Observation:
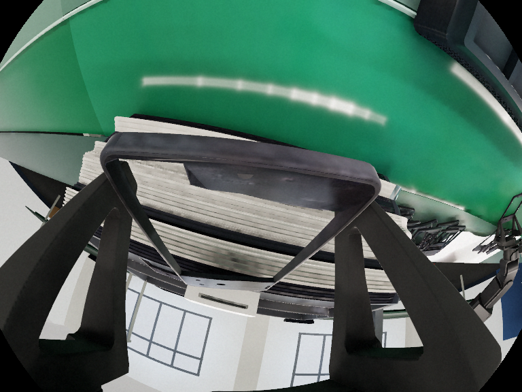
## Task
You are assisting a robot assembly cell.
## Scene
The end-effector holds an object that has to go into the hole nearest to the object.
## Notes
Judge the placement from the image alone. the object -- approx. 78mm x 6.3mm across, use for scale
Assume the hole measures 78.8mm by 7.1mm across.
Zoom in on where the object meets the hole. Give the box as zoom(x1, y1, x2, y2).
zoom(110, 90, 330, 310)
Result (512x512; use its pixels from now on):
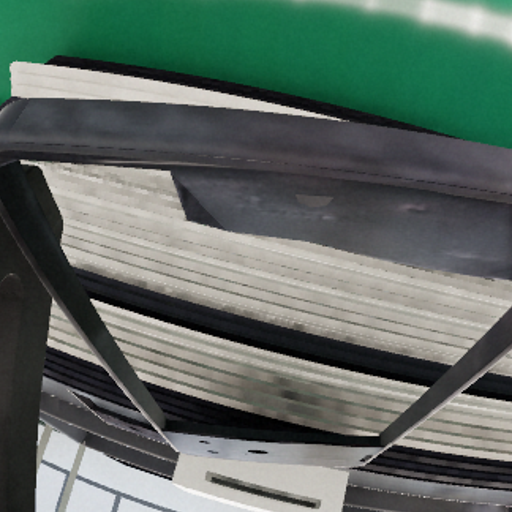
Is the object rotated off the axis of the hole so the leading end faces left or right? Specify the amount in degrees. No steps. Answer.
0°
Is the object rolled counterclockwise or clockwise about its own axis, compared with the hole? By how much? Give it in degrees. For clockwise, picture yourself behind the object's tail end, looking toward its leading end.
counterclockwise, 11°
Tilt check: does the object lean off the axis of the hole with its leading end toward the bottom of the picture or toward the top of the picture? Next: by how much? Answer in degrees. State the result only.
0°
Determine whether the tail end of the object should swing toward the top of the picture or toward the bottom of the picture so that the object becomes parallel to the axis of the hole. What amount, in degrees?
0°
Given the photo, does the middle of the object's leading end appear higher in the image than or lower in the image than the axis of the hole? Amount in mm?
higher, 4.2 mm
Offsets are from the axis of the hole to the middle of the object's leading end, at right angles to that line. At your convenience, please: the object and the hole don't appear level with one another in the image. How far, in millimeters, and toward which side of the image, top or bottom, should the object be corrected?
Toward the bottom, 4.2 mm
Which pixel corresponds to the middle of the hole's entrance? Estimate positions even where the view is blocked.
(262, 491)
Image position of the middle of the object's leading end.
(270, 456)
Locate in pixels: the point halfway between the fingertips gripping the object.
(302, 214)
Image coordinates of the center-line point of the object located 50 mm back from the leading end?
(273, 432)
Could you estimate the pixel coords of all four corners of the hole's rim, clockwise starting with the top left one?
(206, 470), (321, 499), (319, 509), (204, 480)
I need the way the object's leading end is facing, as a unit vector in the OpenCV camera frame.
[-0.18, 0.57, 0.80]
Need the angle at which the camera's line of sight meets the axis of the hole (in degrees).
5°
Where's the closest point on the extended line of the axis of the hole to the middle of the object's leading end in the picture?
(263, 465)
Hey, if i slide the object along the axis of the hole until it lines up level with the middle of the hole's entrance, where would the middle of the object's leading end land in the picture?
(266, 485)
